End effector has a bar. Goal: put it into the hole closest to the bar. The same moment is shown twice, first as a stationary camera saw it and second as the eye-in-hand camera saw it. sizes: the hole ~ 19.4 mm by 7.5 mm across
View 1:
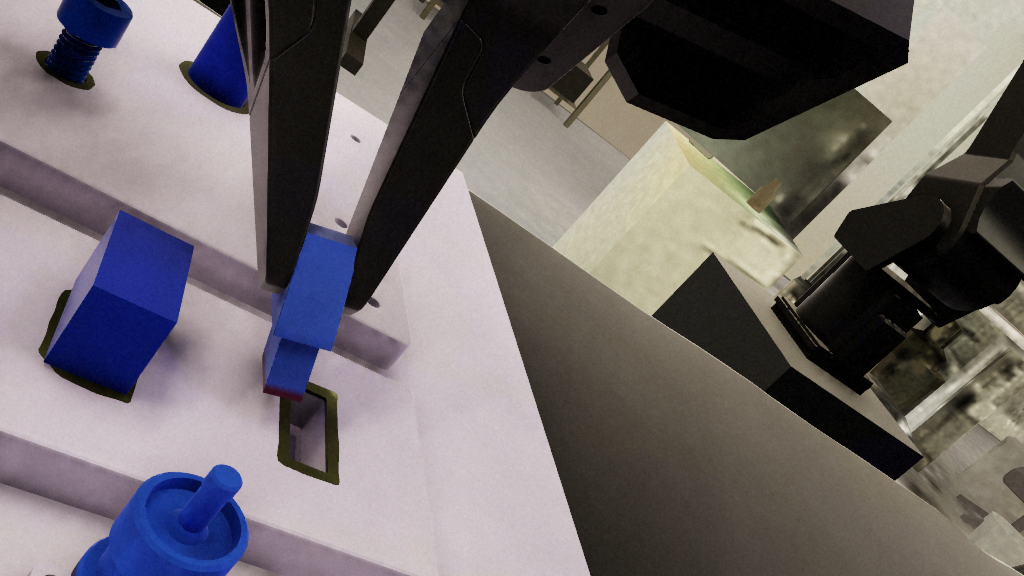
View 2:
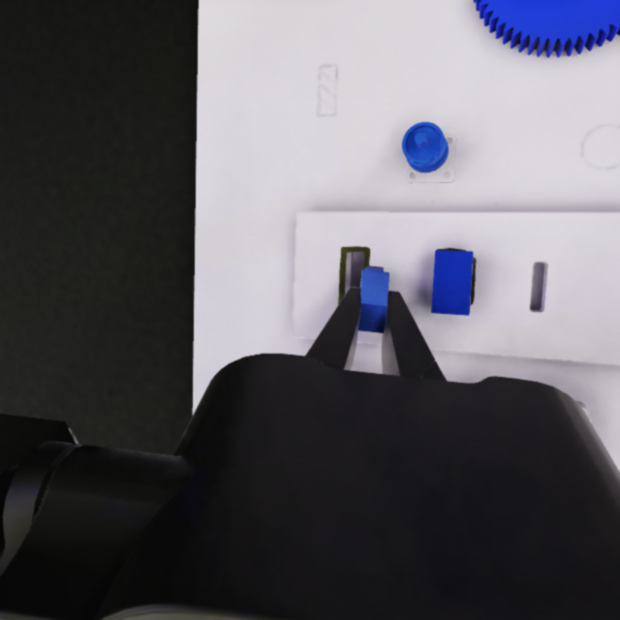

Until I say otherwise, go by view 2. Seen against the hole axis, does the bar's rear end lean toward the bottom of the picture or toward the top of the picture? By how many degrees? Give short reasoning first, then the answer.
Leading end at (372, 289)
20 mm back along its center line: (372, 310)
If it were straight, that would be at (360, 291)
The difference has a component of 19.3 px toward the bottom of the picture
At about 2.99 px/mm, that's 19.3 / 2.99 = 6.5 mm
Its rear end leans asin(6.5 / 20) = 19° that way, so its leading end points toward the top of the picture
=> down, 19°
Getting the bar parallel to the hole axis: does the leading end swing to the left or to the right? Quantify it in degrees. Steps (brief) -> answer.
Leading end at (372, 289)
20 mm back along its center line: (372, 310)
If it were straight, that would be at (360, 291)
The difference has a component of 11.6 px to the right
At about 2.95 px/mm, that's 11.6 / 2.95 = 3.9 mm
Its rear end leans asin(3.9 / 20) = 11° that way, so its leading end points to the left
=> right, 11°
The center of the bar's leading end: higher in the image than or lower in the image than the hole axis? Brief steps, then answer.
Leading end at (372, 289), hole at (354, 277)
Gap along the axis ≈ 3.9 mm
Pushed straight in, it lands at (374, 288)
Its miss has a component of 11.3 px toward the bottom of the picture
Scale that way ≈ 2.63 px/mm
Offset = 11.3 / 2.63 = 4.3 mm
=> lower
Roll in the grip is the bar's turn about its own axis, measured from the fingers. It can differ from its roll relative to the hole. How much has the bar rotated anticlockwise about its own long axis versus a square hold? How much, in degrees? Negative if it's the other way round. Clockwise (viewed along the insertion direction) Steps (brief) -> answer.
Across its leading end, its midline runs from (363, 288) to (380, 289)
Square in the fingers, that would run from (363, 288) to (380, 289)
So it's rolled about 0°
=> 0
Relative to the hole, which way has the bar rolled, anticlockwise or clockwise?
clockwise
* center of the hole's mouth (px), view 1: (309, 426)
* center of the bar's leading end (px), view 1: (280, 377)
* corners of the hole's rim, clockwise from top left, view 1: (290, 381), (327, 397), (328, 474), (288, 458)
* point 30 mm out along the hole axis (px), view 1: (410, 303)
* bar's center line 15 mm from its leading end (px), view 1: (309, 296)
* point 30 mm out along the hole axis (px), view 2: (332, 278)
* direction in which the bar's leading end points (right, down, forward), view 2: [0.11, -0.39, 0.91]
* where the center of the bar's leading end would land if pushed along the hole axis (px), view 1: (268, 393)
